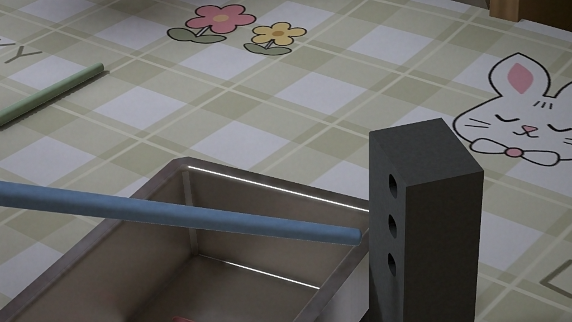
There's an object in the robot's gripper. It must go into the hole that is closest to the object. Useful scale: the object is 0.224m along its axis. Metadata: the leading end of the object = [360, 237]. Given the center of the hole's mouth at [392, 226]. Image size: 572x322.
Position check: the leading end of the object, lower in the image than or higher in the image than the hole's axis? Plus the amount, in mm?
1.4 mm lower
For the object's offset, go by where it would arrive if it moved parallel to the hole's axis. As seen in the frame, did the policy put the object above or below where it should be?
Below
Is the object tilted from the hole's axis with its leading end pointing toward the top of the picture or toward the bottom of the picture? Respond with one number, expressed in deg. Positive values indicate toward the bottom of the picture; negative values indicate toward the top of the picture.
19
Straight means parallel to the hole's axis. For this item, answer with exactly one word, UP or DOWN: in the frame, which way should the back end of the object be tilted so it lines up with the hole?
DOWN
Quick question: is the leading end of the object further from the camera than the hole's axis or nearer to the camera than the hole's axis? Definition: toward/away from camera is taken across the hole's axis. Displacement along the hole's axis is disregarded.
further
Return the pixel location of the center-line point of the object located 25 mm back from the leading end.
[281, 228]
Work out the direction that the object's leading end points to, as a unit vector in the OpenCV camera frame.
[0.98, 0.13, 0.18]
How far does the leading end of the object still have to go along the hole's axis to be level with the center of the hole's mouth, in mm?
10.1 mm
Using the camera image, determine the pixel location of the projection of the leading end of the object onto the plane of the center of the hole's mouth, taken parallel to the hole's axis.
[391, 231]
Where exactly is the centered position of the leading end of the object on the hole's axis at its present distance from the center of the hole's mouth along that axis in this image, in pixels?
[361, 233]
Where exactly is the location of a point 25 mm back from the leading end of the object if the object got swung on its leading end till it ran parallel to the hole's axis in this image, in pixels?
[283, 254]
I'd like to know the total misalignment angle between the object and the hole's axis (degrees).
19
